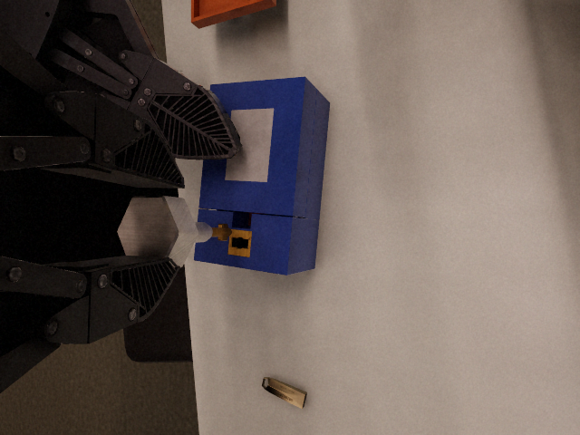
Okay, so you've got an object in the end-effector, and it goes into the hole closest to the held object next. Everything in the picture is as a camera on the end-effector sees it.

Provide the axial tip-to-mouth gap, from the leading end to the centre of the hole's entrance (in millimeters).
9.3
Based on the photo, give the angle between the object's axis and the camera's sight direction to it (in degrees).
34
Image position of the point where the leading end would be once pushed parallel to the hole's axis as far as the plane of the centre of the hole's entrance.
[237, 232]
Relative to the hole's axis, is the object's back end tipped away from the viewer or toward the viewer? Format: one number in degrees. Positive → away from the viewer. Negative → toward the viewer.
1
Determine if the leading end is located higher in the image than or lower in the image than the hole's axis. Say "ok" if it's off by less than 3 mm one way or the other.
higher
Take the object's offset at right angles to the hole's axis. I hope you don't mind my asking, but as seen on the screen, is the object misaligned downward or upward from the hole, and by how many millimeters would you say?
Upward, 7.5 mm
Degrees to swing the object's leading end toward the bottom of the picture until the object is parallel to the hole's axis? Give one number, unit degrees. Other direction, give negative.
1
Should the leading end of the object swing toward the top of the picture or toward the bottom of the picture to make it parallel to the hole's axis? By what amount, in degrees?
1° down
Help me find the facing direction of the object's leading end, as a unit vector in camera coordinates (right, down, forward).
[0.42, 0.03, 0.91]
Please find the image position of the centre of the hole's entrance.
[239, 242]
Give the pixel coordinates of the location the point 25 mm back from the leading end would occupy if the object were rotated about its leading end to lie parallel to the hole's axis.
[207, 231]
